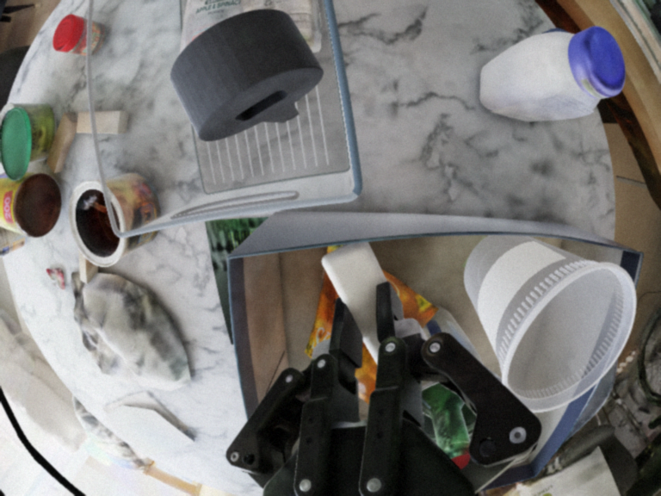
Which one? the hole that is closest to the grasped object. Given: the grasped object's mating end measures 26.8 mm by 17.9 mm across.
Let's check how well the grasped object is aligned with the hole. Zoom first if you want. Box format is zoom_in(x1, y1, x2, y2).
zoom_in(120, 60, 480, 420)
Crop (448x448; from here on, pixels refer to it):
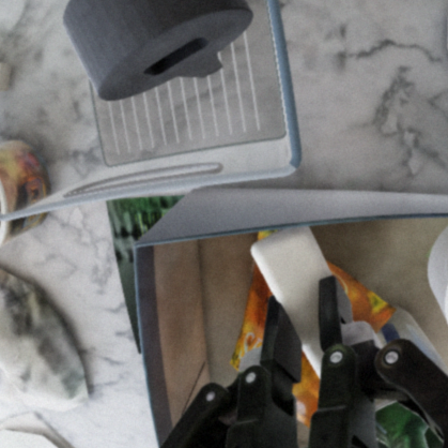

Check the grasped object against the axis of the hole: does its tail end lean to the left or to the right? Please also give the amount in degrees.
Left, 1°

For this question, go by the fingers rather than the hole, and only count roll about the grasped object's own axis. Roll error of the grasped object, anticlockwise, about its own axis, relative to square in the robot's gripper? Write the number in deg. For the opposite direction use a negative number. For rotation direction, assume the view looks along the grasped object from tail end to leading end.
-28

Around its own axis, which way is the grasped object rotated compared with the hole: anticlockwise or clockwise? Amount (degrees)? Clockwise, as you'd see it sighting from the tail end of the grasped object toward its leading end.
Clockwise, 17°

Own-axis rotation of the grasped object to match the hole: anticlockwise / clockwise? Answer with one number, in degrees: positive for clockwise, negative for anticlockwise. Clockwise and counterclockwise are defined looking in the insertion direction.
-17

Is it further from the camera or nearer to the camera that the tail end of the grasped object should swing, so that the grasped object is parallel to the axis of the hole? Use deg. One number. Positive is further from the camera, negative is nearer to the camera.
4

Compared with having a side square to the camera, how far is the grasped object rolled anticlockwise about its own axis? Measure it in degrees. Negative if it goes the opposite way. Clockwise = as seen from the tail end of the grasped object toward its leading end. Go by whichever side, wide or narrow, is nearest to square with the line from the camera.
-7

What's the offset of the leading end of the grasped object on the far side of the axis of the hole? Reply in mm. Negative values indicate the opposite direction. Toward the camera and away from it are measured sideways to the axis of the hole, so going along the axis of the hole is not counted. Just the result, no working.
-18.7
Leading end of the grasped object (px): (276, 233)
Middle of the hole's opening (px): (176, 56)
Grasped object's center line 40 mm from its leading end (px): (314, 309)
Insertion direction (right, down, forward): [-0.46, -0.84, -0.27]
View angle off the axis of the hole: 75°
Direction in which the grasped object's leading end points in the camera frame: [-0.45, -0.87, -0.20]

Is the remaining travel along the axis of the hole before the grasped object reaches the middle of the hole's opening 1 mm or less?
No
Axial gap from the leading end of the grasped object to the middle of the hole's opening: 90.2 mm
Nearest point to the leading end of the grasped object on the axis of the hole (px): (268, 224)
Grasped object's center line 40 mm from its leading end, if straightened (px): (314, 305)
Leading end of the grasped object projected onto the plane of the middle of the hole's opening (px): (173, 45)
